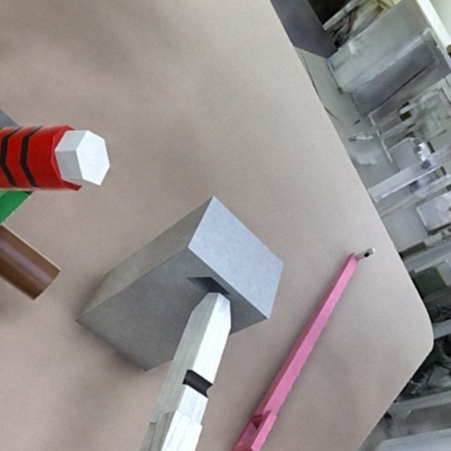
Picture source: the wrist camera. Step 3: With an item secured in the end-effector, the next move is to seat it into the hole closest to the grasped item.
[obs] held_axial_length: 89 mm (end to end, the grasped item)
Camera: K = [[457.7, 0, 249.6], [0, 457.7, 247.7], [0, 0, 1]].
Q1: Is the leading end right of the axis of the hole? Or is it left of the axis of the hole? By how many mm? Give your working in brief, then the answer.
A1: Leading end at (219, 296), hole at (208, 286)
Gap along the axis ≈ 2.0 mm
Pushed straight in, it lands at (220, 293)
Its miss has a component of 13.9 px right
Scale that way ≈ 2.34 px/mm
Offset = 13.9 / 2.34 = 5.9 mm
Answer: Right, 5.9 mm
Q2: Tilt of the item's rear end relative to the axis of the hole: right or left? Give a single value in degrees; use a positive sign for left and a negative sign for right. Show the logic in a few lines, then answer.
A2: Leading end at (219, 296)
50 mm back along its center line: (180, 406)
If it were straight, that would be at (179, 401)
The difference has a component of 3.0 px right
At about 2.87 px/mm, that's 3.0 / 2.87 = 1.0 mm
Its rear end leans asin(1.0 / 50) = 1° that way, so its leading end points left
Answer: -1
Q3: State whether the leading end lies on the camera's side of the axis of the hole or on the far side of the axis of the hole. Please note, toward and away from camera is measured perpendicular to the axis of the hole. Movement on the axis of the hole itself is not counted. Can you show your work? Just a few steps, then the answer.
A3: Leading end at (219, 296), hole at (208, 286)
Gap along the axis ≈ 2.0 mm
Pushed straight in, it lands at (220, 293)
Its miss has a component of 2.2 px away from the camera
Scale that way ≈ 1.52 px/mm
Offset = 2.2 / 1.52 = 1.4 mm
Answer: Far side
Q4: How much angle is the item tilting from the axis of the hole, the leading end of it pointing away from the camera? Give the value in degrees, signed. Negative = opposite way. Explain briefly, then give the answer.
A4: Leading end at (219, 296)
50 mm back along its center line: (180, 406)
If it were straight, that would be at (179, 401)
The difference has a component of 4.1 px away from the camera
At about 1.34 px/mm, that's 4.1 / 1.34 = 3.1 mm
Its rear end leans asin(3.1 / 50) = 4° that way, so its leading end points towards the camera
Answer: -4
